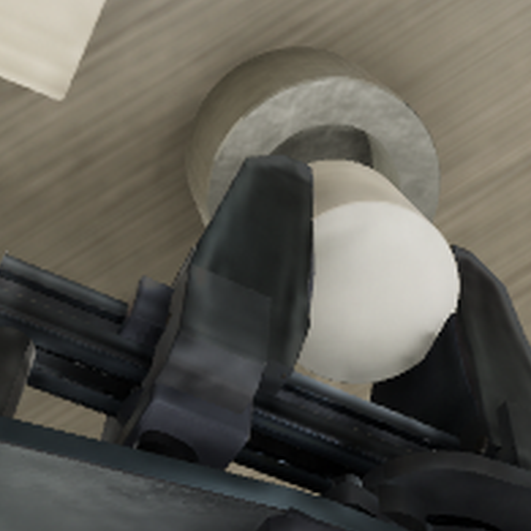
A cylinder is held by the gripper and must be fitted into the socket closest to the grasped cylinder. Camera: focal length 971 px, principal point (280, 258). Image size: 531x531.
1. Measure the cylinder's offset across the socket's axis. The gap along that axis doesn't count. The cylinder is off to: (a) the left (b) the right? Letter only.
a
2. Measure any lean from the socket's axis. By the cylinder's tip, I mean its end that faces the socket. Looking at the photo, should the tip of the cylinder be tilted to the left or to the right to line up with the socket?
To the left.
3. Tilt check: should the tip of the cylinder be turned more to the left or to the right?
left
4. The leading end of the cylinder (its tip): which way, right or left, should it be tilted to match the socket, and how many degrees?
Left, 5.6°
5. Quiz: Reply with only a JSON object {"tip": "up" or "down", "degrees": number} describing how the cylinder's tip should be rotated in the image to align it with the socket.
{"tip": "up", "degrees": 6.5}
